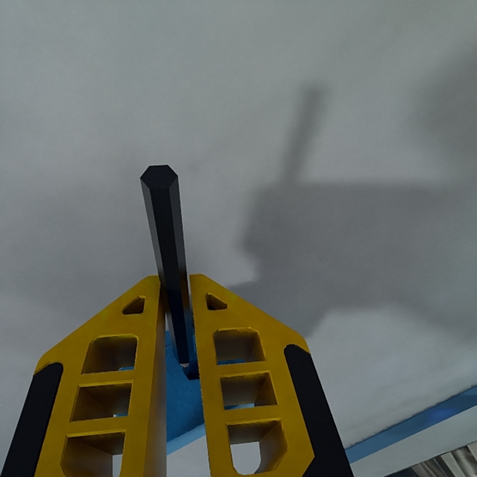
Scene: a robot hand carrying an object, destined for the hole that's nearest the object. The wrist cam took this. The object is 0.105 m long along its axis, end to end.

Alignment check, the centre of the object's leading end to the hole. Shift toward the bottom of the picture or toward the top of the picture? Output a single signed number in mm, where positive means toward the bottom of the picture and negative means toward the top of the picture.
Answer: -0.5
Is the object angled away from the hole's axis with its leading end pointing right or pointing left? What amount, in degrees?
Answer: 2.1 degrees right
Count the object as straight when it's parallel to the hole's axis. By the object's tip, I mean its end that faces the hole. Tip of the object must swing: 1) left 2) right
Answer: 1
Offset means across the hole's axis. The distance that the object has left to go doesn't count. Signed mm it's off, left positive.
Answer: 3.3 mm
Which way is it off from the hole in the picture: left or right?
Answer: Left
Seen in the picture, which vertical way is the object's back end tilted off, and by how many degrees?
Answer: Up, 6.7°
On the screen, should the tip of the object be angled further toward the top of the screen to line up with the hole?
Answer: Yes
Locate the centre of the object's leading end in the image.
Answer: [185, 367]
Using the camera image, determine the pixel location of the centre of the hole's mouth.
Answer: [194, 367]
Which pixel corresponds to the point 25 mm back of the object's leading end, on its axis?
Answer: [182, 341]
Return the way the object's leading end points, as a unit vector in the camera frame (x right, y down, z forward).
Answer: [-0.05, 0.60, 0.80]
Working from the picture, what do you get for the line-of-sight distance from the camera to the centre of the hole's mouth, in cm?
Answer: 18.1 cm
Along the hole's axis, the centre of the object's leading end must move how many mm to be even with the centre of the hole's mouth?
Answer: Hard to tell from nearly end-on: about 0 to 14 mm. A look from the side would help.
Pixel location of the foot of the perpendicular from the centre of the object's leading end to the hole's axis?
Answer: [194, 366]
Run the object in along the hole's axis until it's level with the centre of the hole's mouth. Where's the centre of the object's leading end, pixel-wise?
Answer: [186, 368]
